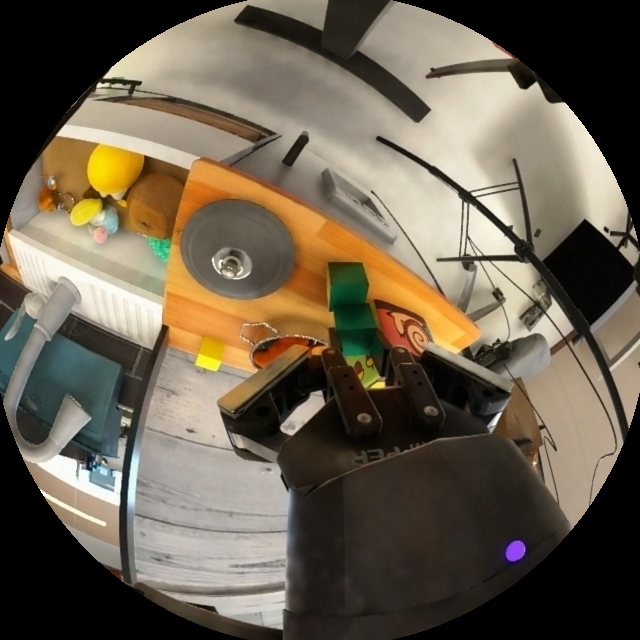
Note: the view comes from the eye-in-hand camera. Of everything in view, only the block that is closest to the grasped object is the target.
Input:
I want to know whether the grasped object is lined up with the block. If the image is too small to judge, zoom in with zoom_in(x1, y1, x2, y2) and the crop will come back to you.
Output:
zoom_in(310, 280, 410, 380)
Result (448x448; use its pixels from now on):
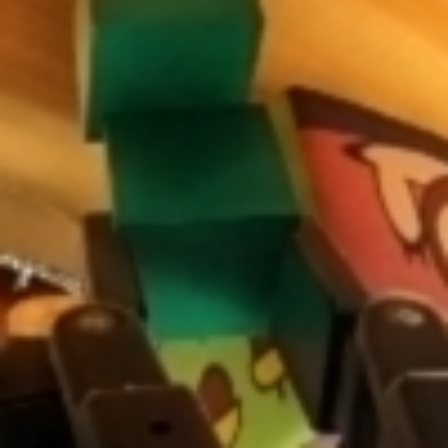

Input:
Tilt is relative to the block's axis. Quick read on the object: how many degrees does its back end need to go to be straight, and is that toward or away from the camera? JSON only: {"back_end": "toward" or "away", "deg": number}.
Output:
{"back_end": "away", "deg": 9}

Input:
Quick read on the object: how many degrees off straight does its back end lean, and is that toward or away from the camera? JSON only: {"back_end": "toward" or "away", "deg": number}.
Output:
{"back_end": "toward", "deg": 9}
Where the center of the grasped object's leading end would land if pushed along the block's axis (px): (181, 156)
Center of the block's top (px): (171, 85)
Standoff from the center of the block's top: 3 mm
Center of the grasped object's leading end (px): (184, 168)
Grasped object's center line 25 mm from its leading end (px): (203, 265)

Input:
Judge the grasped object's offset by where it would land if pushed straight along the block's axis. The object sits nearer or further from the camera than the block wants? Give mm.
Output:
Further, 19 mm.

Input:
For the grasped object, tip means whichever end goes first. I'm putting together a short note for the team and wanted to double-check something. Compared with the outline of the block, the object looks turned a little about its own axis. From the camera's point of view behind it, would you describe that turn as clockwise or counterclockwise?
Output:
Counterclockwise

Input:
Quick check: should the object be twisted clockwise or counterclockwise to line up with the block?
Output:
clockwise

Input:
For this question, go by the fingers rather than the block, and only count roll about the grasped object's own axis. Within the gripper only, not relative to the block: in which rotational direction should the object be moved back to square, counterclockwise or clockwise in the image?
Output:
Clockwise

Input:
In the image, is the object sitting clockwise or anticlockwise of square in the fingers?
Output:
anticlockwise
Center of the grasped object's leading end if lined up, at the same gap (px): (174, 98)
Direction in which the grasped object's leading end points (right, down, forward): [-0.03, -0.65, 0.76]
